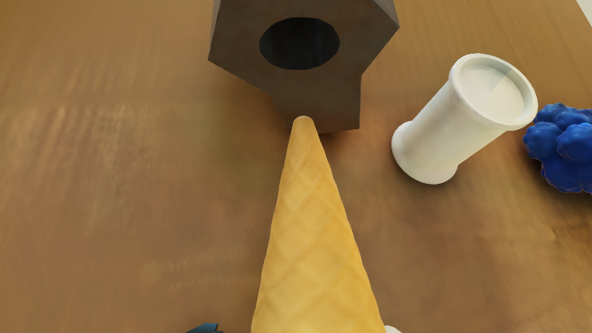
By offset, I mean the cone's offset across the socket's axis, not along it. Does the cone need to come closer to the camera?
Yes.
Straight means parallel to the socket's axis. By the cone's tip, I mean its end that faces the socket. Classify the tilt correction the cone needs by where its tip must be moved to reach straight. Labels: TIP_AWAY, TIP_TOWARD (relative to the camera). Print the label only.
TIP_AWAY
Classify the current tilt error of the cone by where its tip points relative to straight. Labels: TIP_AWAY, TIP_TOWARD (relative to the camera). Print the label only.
TIP_TOWARD
